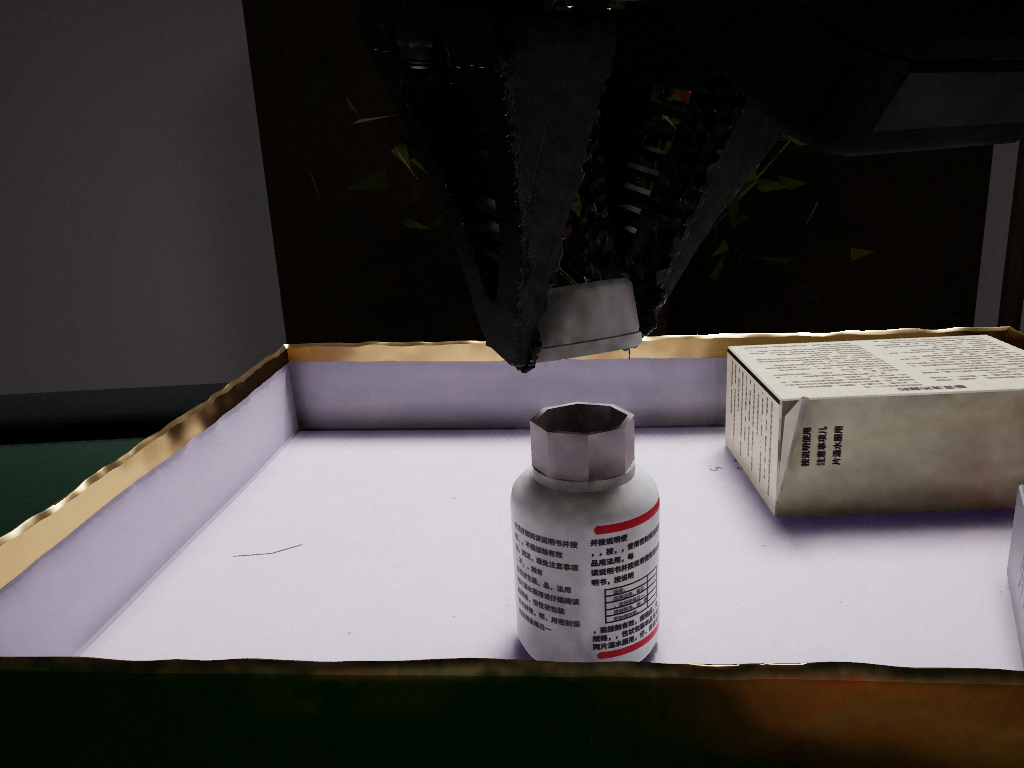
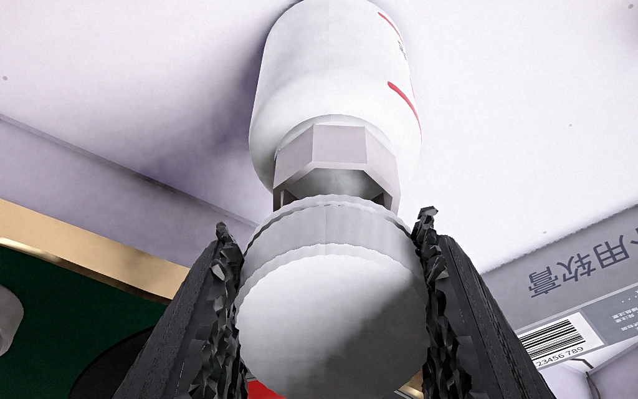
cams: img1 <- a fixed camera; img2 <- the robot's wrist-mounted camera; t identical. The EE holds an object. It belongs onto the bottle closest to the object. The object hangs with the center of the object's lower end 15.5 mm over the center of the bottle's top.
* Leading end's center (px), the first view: (577, 353)
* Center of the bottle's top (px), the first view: (582, 417)
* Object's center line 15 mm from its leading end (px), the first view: (567, 289)
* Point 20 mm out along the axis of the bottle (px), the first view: (579, 334)
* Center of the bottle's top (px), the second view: (335, 211)
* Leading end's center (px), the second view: (333, 274)
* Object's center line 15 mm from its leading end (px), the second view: (332, 335)
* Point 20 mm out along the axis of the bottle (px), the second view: (336, 297)
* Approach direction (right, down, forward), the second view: [0.02, -0.66, 0.75]
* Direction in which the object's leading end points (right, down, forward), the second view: [0.02, -0.46, 0.89]
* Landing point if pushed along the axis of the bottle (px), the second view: (332, 210)
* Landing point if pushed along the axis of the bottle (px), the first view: (579, 417)
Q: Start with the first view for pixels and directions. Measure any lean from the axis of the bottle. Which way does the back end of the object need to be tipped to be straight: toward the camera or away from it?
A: The back end needs to be tipped toward the camera.
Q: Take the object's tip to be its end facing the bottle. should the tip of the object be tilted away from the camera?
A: yes
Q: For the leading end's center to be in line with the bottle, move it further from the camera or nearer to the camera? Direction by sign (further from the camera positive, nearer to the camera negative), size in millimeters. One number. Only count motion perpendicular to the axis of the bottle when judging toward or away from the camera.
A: 0
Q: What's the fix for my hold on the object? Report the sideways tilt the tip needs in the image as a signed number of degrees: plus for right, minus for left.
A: -7.2°
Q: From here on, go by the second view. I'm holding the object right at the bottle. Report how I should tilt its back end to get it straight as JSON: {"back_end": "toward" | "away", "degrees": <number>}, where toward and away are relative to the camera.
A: {"back_end": "away", "degrees": 13.8}
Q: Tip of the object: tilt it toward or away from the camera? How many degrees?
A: Toward, 13.8°
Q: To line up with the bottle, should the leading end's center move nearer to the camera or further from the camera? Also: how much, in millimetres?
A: 0 mm
